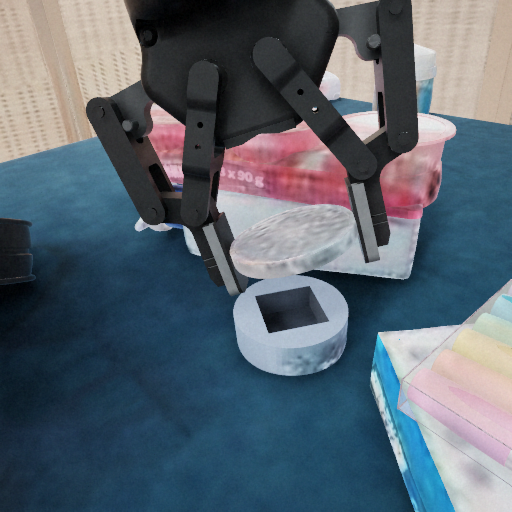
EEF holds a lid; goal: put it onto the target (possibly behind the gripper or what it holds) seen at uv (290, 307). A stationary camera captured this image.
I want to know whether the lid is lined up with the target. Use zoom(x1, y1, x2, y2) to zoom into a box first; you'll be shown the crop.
zoom(160, 160, 410, 410)
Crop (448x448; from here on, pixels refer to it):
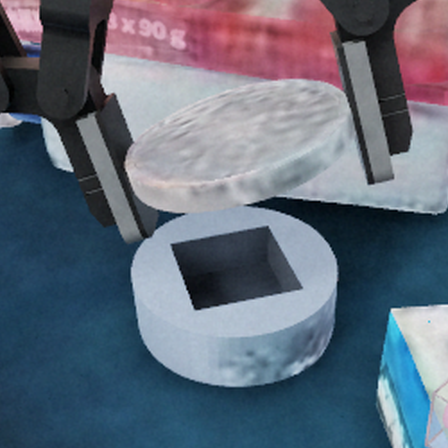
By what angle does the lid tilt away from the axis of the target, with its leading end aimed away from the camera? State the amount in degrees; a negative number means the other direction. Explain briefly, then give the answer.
If it were straight, the lid would be seen about 59° from end-on
It's seen about 66° from end-on
Its top leans 66 - 59 = 7° further from the camera, so its leading end points nearer to the camera
Final answer: -7
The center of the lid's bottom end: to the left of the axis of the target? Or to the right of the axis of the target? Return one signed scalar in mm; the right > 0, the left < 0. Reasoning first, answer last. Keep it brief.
Leading end at (240, 152), target at (233, 264)
Gap along the axis ≈ 37.4 mm
Pushed straight on, it lands at (242, 263)
Its miss has a component of 9.4 px to the right
Scale that way ≈ 3.48 px/mm
Offset = 9.4 / 3.48 = 2.7 mm
Final answer: 2.7
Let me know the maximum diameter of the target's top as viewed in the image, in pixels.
205 px
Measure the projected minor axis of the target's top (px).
130 px
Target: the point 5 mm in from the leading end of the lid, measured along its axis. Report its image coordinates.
(235, 135)
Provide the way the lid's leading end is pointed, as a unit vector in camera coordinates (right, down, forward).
[0.31, 0.86, 0.40]
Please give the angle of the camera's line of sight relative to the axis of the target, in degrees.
51°
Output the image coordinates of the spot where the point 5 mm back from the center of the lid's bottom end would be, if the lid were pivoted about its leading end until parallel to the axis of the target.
(239, 135)
